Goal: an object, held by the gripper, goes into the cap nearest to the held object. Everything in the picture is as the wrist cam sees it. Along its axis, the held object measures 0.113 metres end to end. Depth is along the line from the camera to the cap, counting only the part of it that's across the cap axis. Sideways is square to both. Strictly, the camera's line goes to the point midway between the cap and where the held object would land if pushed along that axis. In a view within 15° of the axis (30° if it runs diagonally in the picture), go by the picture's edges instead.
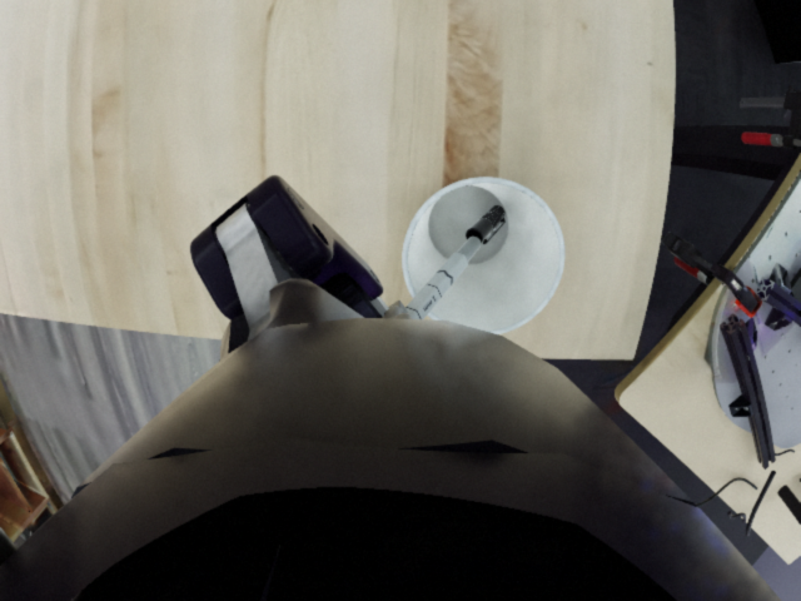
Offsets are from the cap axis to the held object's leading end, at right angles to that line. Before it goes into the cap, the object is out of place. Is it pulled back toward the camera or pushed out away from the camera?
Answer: Pulled back
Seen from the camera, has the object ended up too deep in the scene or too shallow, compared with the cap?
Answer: Too shallow
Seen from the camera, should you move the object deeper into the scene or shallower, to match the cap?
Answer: Deeper
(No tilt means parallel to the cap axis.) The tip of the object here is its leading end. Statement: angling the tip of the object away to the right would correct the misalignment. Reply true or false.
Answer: true
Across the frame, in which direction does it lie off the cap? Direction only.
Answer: right
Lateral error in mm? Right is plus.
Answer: 3 mm
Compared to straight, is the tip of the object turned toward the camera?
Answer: No
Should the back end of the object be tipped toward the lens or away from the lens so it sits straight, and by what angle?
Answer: Away from the lens, 4.2°
